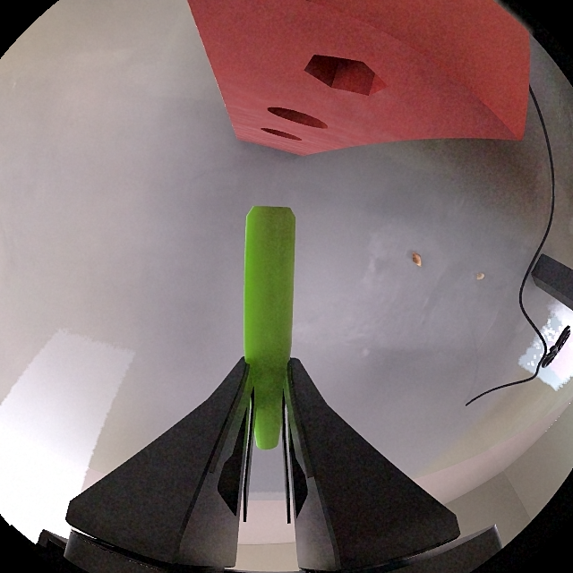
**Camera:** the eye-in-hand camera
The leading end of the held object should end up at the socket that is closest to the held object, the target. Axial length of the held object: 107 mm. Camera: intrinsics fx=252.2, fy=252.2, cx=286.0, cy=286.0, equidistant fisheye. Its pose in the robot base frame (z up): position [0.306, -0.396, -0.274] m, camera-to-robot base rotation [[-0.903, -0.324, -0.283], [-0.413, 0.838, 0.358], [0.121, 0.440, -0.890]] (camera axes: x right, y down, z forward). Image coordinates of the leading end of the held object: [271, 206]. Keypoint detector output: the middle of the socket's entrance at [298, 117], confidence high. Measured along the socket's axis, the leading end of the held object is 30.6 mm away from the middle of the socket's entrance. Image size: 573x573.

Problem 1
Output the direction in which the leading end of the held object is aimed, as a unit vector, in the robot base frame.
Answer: [0.35, -0.92, -0.16]

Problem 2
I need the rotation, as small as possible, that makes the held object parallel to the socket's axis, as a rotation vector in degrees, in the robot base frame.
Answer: [-9, -1, -12]

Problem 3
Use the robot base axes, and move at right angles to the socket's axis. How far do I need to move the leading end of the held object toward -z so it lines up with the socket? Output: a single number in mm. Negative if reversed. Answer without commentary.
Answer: 3.4

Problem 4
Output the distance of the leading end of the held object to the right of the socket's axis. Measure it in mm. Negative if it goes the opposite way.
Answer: -0.3

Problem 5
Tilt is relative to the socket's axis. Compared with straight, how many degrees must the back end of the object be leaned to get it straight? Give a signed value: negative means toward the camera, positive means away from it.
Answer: +8.2°

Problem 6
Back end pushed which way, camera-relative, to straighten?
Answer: Away from the camera.

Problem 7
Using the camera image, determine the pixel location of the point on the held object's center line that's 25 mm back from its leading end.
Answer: [269, 283]

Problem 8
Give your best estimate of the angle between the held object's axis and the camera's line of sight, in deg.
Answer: 88.7

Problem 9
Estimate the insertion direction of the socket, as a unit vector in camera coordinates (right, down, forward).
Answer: [0.27, -0.88, -0.40]

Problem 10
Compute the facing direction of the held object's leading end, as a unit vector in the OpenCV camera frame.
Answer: [0.04, -0.96, -0.29]

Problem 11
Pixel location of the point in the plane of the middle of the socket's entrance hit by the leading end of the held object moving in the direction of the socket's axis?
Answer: [298, 115]
